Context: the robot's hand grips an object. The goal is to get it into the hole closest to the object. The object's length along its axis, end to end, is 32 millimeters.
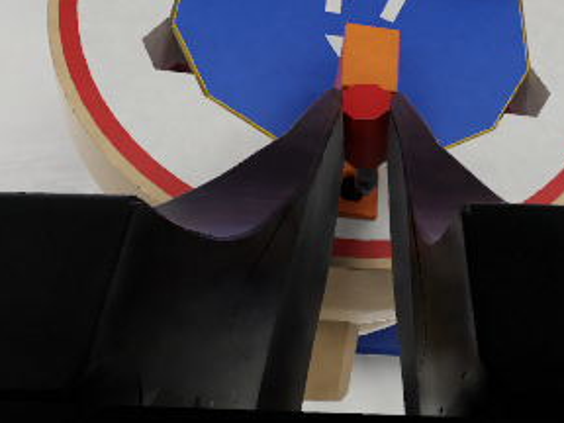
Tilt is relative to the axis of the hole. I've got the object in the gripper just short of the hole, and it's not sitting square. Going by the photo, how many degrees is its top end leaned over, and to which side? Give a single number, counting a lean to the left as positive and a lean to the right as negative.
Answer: 13°
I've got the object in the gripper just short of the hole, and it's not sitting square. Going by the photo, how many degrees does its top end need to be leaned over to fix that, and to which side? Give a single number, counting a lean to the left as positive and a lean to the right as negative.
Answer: -13°
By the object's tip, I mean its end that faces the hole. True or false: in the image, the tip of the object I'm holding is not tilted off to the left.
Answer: True
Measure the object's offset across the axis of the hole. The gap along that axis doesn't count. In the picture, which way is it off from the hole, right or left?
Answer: right
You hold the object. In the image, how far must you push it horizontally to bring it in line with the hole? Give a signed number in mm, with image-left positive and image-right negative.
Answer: +4 mm
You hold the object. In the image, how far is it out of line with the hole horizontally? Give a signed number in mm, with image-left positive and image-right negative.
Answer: -4 mm
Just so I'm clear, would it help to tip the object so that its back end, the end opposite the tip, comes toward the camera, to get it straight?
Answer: Yes
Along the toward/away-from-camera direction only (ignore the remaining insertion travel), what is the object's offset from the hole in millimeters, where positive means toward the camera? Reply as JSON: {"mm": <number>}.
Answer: {"mm": 2}
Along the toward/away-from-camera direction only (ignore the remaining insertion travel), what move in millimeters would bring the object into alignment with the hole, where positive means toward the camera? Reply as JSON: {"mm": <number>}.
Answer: {"mm": -2}
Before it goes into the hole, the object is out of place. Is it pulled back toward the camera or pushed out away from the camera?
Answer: Pulled back
